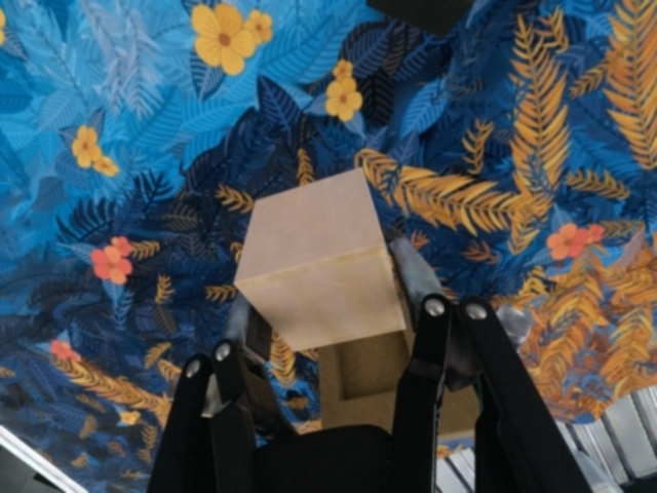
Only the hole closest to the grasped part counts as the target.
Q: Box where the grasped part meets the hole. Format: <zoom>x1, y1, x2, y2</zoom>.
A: <zoom>220, 193, 520, 493</zoom>
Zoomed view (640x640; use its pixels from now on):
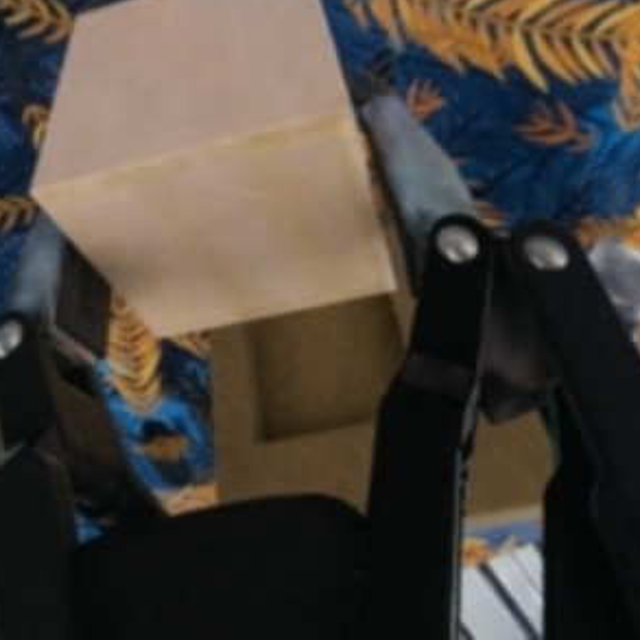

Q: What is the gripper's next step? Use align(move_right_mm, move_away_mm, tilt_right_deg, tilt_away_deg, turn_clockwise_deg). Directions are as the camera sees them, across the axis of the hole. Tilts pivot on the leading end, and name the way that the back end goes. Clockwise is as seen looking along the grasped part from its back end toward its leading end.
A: align(0.5, 5.9, 0, 0, -2)

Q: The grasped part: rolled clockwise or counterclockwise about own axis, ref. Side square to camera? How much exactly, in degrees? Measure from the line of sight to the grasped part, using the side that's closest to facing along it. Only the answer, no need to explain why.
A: 15 degrees clockwise
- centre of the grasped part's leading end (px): [262, 218]
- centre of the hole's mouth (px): [322, 345]
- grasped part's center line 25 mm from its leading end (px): [234, 159]
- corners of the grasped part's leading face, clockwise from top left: [165, 165], [347, 118], [397, 290], [157, 340]
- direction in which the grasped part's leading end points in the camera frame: [0.31, 0.69, 0.65]
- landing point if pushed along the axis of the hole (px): [327, 359]
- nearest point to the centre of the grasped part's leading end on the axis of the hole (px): [256, 202]
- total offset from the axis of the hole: 6 mm
